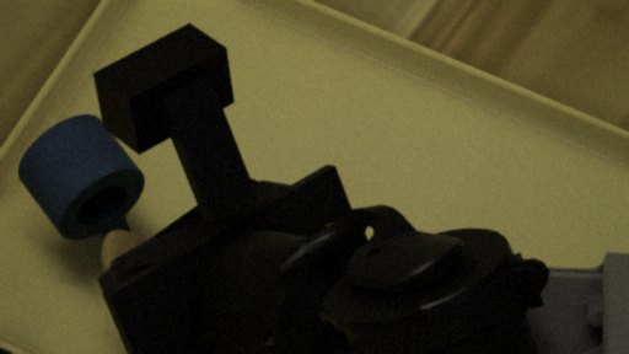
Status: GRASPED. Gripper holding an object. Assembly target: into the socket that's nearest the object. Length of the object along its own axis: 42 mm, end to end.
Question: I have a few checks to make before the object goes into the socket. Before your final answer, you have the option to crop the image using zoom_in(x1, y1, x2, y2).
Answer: zoom_in(20, 170, 150, 300)
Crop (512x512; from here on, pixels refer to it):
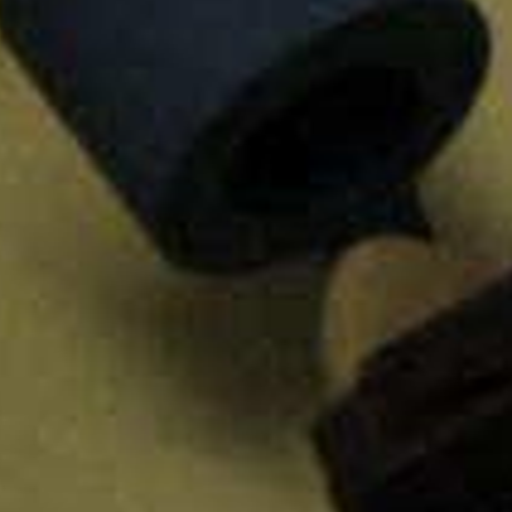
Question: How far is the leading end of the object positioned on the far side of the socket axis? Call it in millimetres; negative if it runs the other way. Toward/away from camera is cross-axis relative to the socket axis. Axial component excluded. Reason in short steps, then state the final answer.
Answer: Leading end at [358, 247], socket at [326, 138]
Gap along the axis ≈ 11.3 mm
Pushed straight in, it lands at [299, 169]
Its miss has a component of 8.9 px to the far side
Scale that way ≈ 4.45 px/mm
Offset = 8.9 / 4.45 = 2.0 mm
Answer: 2.0
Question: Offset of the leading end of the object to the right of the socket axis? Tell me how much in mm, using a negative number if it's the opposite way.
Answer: -4.1
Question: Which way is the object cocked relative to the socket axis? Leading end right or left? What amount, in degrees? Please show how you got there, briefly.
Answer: Leading end at [358, 247]
10 mm back along its center line: [405, 322]
If it were straight, that would be at [411, 316]
The difference has a component of 7.8 px left
At about 9.8 px/mm, that's 7.8 / 9.8 = 0.8 mm
Its rear end leans asin(0.8 / 10) = 5° that way, so its leading end points right
Answer: Right, 5 deg
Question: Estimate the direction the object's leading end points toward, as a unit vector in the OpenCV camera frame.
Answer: [-0.52, -0.76, 0.40]
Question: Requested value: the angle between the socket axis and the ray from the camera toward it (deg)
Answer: 63 deg
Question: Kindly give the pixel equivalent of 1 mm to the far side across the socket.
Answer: 4.5
